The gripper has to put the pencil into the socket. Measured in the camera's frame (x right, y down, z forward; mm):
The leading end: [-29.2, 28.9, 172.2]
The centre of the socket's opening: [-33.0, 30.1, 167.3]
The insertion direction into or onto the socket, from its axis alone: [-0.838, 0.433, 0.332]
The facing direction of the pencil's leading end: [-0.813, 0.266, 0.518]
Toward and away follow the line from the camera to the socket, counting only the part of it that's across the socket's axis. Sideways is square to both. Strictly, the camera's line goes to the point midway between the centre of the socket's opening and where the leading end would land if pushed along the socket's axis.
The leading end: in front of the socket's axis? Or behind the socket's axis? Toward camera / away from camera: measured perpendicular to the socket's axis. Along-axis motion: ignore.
Behind
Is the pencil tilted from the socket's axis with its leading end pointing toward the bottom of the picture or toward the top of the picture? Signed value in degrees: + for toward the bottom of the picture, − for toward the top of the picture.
-9
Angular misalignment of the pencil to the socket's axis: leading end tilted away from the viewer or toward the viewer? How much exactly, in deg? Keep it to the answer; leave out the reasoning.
Away, 11 degrees
